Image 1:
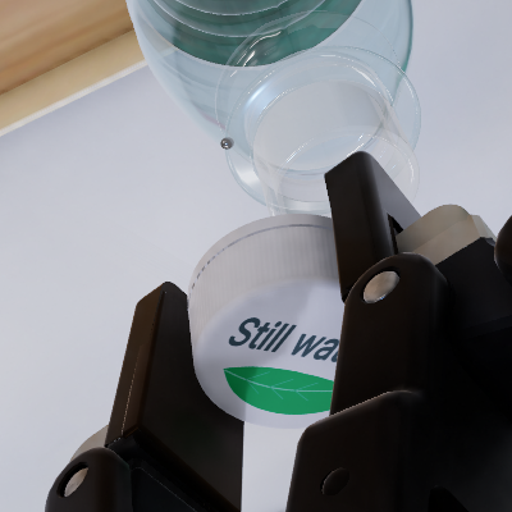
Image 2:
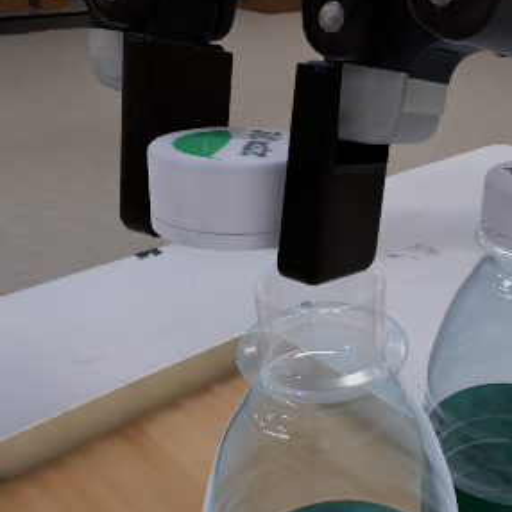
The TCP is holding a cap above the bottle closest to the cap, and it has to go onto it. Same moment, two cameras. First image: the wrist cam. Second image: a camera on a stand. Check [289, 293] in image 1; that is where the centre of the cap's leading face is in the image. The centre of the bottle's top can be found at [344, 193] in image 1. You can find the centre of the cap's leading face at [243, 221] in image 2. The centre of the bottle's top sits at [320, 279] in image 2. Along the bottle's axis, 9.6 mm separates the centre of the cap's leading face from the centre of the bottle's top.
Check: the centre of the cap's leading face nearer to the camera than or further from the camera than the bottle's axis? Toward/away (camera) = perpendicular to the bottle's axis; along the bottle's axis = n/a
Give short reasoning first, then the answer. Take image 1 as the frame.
Image 1: leading end at [289, 293], bottle at [344, 193]
Image 2: leading end at [243, 221], bottle at [320, 279]
Let g be the gap along the axis, d the offset away from image 1's camera, and s the offset to the right in image 1
s ≈ -13.4 mm
In image 1 it looks 12.1 mm out along the axis: 0.66 g + 0.75 d + 0.05 s = 12.1
In image 2 it looks 11.9 mm out along the axis: 0.88 g - 0.24 d - 0.41 s = 11.9
Solving: g = 9.6 mm, d = 8.6 mm
Answer: further
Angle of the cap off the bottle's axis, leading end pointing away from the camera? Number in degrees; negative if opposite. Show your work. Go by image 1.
If it were straight, the cap would be seen about 46° from end-on
It's seen about 42° from end-on
Its tail end leans 46 - 42 = 4° nearer to the camera, so its leading end points further from the camera
Answer: 4
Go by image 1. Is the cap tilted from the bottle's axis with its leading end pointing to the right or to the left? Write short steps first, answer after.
Leading end at [289, 293]
10 mm back along its center line: [296, 337]
If it were straight, that would be at [301, 339]
The difference has a component of 3.8 px to the left
At about 6.51 px/mm, that's 3.8 / 6.51 = 0.6 mm
Its tail end leans asin(0.6 / 10) = 3° that way, so its leading end points to the right
Answer: right
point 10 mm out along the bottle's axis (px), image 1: [359, 233]
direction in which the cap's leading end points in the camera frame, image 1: [-0.07, -0.62, 0.78]
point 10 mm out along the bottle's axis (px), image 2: [318, 233]
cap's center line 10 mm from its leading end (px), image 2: [240, 171]
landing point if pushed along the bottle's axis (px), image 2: [248, 265]
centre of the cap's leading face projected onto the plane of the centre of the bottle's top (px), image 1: [278, 254]
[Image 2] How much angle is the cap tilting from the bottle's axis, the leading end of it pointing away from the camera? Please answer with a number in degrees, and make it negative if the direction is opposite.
-5
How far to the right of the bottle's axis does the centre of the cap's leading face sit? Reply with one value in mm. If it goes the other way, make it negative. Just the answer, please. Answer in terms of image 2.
-13.8
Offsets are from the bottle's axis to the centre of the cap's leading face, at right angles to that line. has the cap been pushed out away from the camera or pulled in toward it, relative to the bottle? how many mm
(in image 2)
pushed out away from the camera, 8.0 mm
